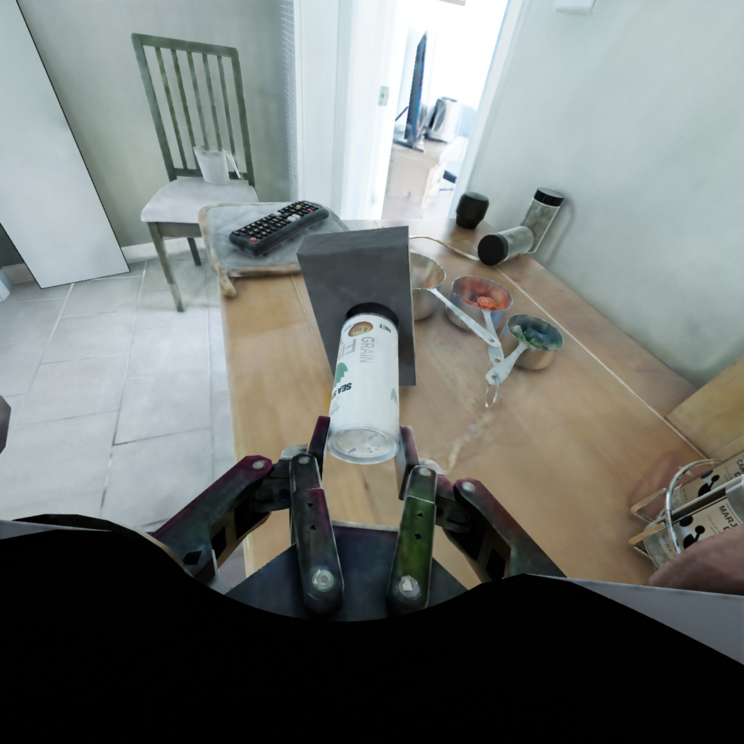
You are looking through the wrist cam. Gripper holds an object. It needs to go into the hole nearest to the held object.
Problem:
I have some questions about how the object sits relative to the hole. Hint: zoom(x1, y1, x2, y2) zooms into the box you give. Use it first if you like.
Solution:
zoom(230, 250, 450, 470)
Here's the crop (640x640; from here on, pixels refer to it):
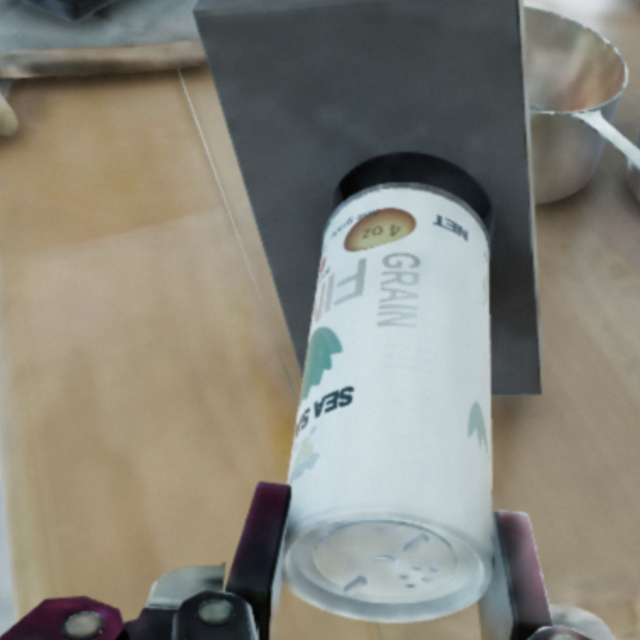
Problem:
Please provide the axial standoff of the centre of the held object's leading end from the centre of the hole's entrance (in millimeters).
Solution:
11.1 mm
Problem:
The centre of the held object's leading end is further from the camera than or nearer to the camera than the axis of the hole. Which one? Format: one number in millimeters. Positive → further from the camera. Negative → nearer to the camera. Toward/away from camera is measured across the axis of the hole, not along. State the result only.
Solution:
-0.6
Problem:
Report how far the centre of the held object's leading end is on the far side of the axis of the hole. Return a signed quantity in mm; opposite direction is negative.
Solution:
-0.6
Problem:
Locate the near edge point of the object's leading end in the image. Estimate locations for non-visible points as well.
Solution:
(416, 181)
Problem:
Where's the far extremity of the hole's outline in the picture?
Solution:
(402, 283)
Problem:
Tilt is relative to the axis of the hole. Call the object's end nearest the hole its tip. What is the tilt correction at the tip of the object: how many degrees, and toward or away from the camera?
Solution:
3° away from the camera
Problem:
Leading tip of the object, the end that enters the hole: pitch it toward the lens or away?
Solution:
Away
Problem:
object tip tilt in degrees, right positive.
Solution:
-3
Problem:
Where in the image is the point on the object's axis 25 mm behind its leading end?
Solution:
(401, 319)
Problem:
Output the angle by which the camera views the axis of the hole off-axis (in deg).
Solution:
38°
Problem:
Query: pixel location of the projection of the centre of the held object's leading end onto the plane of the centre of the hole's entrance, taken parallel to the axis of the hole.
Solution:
(410, 220)
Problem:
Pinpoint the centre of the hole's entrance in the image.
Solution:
(411, 222)
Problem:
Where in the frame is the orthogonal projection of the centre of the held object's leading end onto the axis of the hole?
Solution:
(407, 249)
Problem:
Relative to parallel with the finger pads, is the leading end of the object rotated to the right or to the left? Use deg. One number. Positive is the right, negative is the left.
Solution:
-1
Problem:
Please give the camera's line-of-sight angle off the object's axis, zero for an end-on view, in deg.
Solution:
42°
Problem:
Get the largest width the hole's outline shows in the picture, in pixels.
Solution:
165 px
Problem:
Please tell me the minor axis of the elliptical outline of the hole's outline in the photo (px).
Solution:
131 px
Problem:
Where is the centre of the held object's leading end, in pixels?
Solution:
(406, 247)
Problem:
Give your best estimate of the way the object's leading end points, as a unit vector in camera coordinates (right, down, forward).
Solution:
[0.04, -0.74, 0.67]
